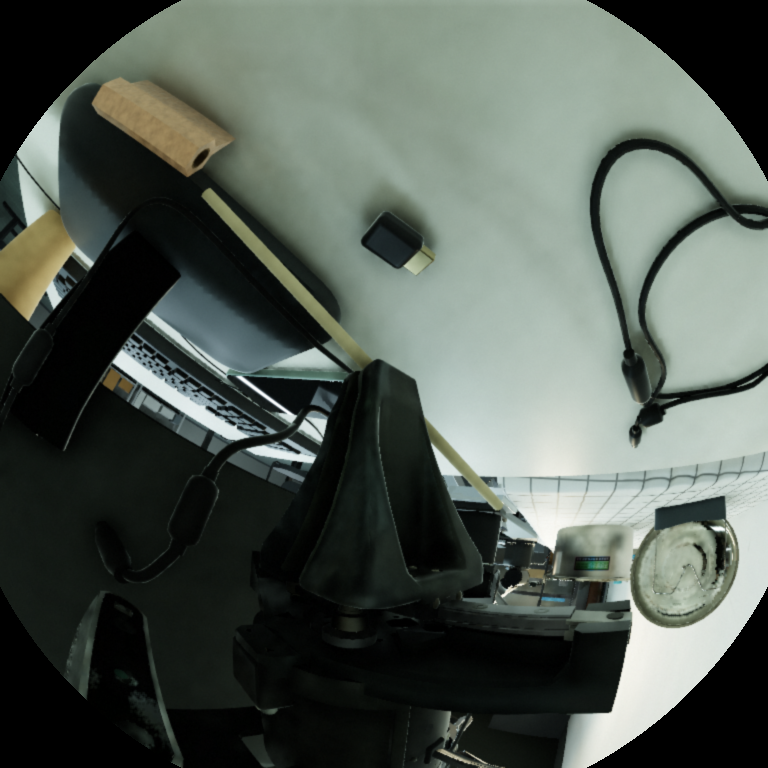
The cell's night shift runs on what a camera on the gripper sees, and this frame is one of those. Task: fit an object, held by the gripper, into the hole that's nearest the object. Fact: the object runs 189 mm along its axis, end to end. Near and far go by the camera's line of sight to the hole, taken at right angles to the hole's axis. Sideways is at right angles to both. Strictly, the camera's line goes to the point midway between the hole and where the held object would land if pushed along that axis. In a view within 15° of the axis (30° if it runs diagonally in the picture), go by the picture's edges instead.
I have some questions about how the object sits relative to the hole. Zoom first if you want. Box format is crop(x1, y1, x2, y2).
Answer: crop(150, 100, 310, 260)
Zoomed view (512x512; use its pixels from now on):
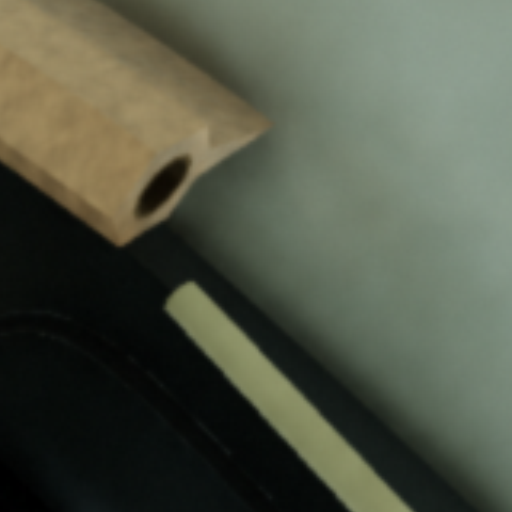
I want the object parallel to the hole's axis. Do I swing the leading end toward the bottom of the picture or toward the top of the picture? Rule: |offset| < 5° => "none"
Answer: down
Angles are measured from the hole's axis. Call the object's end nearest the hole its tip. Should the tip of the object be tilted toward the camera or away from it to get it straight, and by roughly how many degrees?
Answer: Toward the camera, 13°
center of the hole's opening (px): (162,186)
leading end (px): (181,297)
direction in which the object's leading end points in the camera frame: [-0.64, -0.69, -0.34]
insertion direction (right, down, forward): [-0.68, -0.52, -0.53]
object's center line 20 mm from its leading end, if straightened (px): (309,396)
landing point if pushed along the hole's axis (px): (112,245)
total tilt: 14°
